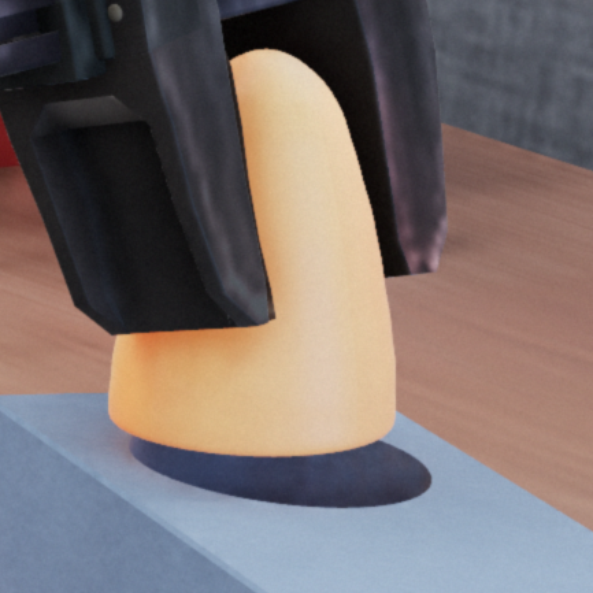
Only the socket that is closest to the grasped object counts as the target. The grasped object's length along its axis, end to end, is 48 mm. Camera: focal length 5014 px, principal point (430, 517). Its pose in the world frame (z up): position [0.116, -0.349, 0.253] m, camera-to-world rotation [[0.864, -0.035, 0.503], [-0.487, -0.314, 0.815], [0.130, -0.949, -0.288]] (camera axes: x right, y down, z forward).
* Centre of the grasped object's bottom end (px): (251, 421)
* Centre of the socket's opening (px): (280, 460)
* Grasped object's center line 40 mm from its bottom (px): (262, 111)
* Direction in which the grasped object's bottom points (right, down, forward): [-0.04, 0.96, 0.29]
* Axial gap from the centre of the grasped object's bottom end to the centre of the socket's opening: 5 mm
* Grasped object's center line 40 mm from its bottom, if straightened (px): (290, 113)
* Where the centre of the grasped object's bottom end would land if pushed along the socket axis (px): (247, 456)

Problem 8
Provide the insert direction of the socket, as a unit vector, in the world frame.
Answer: [0.00, 0.00, -1.00]

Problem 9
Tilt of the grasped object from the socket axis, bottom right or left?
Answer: Right

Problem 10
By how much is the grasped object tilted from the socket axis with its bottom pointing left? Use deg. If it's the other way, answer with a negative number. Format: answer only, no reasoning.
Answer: -5

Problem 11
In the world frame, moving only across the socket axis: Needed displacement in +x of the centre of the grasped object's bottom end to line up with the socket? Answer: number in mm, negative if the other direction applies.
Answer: 4

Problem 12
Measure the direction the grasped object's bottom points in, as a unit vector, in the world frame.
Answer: [0.07, -0.04, -1.00]

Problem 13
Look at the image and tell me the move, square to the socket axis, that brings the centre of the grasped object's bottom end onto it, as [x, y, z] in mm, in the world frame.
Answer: [3.7, -2.1, 0.0]

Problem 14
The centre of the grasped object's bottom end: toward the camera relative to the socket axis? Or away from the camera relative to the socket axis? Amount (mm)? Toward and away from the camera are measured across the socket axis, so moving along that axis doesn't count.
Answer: 0 mm
